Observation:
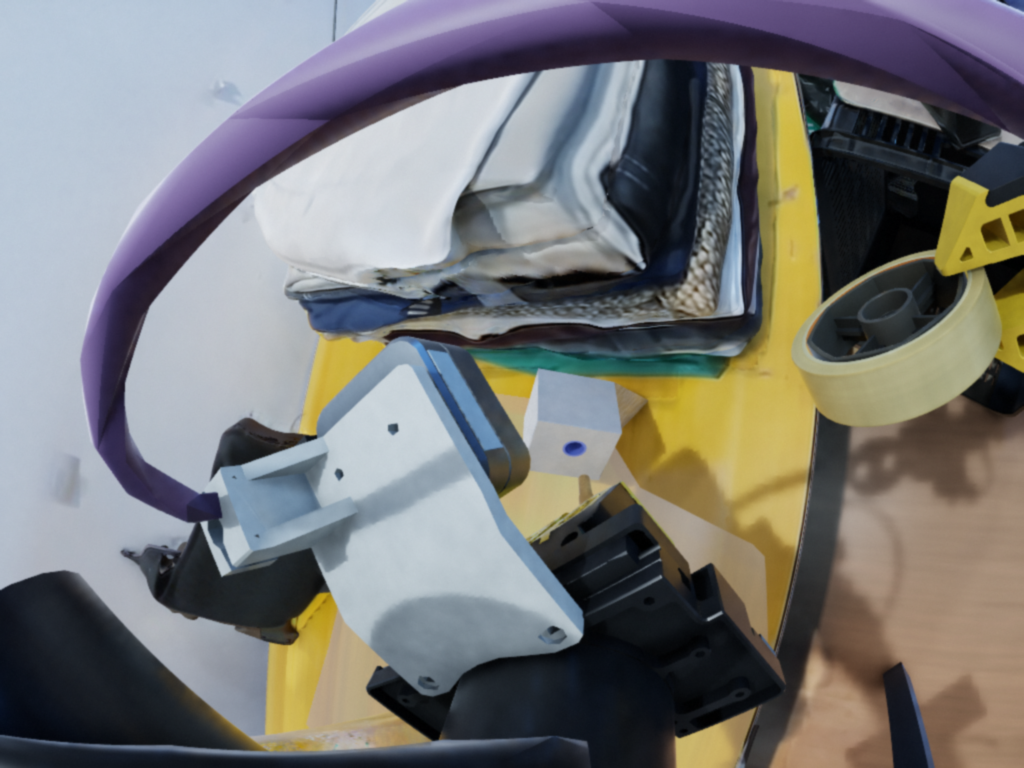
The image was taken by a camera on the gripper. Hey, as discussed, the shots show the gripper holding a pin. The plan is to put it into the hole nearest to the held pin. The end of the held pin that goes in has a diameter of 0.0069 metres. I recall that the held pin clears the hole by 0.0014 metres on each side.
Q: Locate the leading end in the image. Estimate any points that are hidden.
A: [583, 478]

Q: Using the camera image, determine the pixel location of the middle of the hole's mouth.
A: [574, 448]

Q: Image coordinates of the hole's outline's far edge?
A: [574, 455]

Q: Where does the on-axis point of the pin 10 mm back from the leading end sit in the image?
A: [585, 491]

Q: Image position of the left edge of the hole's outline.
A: [564, 449]

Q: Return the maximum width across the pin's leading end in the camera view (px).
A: 12 px

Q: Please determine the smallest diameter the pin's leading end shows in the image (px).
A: 9 px

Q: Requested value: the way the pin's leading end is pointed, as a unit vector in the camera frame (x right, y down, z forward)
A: [0.04, -0.45, 0.89]

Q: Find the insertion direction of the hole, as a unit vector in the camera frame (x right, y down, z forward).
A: [0.05, -0.66, 0.75]

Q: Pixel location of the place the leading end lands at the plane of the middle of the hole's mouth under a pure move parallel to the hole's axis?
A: [581, 445]

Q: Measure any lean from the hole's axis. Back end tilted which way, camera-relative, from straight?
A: Toward the camera.

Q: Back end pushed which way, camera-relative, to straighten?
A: Away from the camera.

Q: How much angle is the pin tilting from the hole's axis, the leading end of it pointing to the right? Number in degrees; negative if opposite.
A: -2

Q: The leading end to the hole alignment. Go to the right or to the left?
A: Left

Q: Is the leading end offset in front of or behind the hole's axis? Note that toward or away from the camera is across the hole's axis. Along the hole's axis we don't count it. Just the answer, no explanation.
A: In front
